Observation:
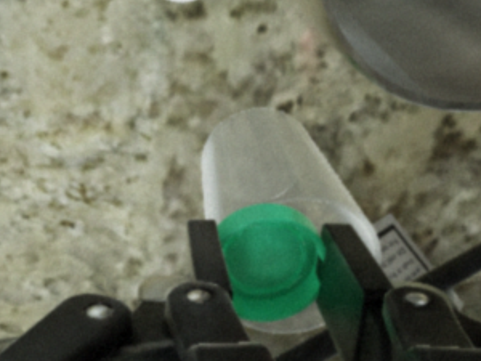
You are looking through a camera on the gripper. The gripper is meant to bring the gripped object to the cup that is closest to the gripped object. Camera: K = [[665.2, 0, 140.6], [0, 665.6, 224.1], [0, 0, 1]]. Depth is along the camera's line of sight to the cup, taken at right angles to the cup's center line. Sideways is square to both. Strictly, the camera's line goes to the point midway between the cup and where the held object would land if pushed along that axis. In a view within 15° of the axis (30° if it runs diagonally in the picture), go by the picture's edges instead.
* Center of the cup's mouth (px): [295, 270]
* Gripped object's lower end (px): [262, 253]
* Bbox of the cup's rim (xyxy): [214, 201, 376, 330]
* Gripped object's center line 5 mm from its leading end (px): [265, 263]
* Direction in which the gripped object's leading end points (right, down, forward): [0.02, -0.47, 0.88]
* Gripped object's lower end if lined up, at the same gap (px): [313, 321]
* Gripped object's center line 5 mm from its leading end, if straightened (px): [265, 265]

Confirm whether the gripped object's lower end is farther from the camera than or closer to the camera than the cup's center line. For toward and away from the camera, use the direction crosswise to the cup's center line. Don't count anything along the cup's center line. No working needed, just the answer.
Closer

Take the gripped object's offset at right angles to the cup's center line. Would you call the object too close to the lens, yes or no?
Yes

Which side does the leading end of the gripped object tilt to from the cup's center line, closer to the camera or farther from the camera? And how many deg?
Farther, 5 degrees

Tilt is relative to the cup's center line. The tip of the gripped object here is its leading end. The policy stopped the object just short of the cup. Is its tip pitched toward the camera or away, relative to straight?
Its tip is pitched away from the camera.
